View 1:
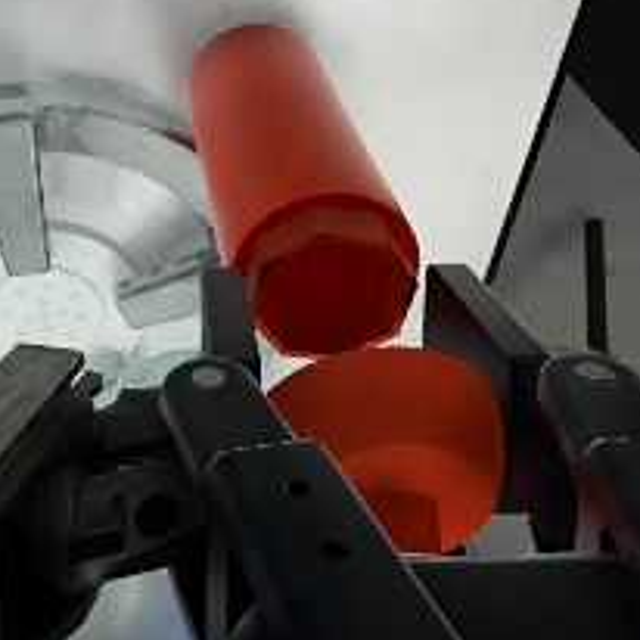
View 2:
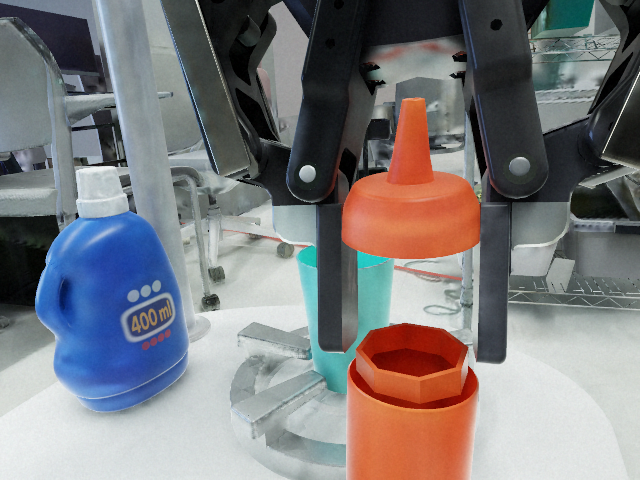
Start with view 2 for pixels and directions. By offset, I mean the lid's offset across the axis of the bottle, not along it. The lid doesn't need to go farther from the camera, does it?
No, it doesn't.
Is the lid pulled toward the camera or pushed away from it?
pushed
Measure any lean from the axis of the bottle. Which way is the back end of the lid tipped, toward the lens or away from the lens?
Toward the lens
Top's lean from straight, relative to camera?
6° toward the camera.
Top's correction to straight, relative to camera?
6° away from the camera.
